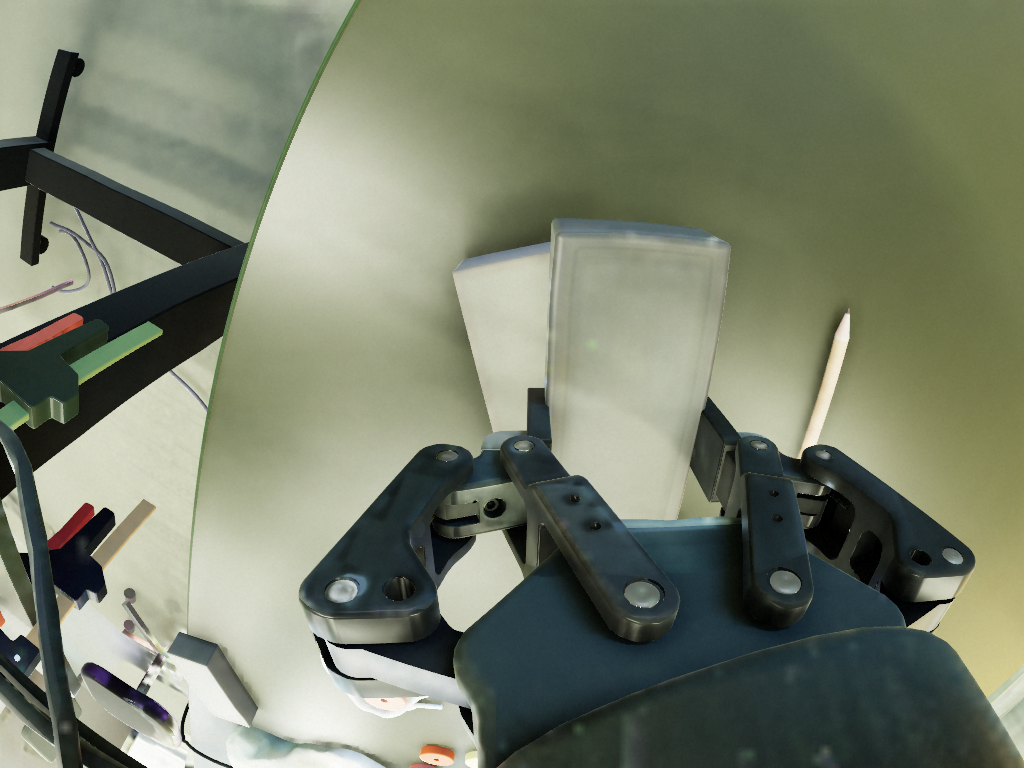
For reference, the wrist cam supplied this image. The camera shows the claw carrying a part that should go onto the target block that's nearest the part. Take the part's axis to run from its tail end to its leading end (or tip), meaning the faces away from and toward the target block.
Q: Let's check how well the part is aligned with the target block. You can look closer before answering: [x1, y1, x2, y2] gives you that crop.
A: [310, 70, 860, 620]
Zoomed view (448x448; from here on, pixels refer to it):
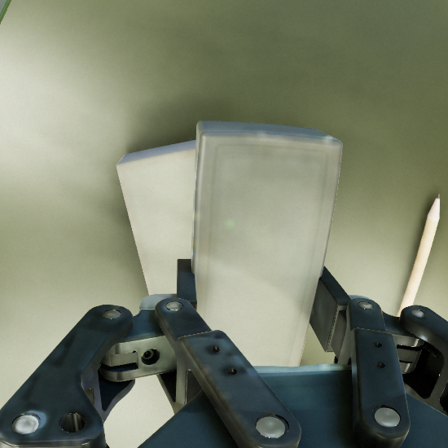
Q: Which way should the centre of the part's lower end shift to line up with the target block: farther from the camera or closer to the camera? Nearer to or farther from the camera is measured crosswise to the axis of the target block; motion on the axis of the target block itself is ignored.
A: Farther
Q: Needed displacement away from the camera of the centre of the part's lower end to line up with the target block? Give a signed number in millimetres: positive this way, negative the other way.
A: 11.1
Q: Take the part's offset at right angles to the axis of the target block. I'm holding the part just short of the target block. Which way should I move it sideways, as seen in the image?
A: Left.
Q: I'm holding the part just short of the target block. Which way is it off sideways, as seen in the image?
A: Right.
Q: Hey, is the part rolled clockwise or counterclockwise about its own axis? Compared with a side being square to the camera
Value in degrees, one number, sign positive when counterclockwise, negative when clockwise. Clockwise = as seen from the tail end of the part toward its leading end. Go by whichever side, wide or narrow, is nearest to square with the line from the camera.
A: -20.9
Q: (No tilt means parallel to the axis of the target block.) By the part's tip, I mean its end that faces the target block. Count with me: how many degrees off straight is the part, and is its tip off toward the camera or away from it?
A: 1.8 degrees, toward the camera.
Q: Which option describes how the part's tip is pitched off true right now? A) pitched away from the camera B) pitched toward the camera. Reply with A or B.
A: B
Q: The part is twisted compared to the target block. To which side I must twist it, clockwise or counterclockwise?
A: Counterclockwise
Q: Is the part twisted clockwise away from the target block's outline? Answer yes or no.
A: Yes
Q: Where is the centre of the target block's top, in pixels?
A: (189, 271)
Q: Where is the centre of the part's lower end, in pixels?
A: (245, 264)
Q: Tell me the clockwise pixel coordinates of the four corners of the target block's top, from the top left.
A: (115, 165), (217, 145), (248, 355), (167, 368)
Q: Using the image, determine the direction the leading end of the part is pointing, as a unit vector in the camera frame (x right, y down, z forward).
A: [0.04, -0.44, 0.90]
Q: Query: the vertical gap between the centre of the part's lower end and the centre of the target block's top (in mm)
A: 24.4
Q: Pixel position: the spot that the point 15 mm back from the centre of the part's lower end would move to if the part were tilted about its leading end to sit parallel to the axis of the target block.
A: (250, 279)
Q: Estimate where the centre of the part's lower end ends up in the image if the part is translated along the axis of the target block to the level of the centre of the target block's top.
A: (238, 243)
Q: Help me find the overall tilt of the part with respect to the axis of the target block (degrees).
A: 1.9
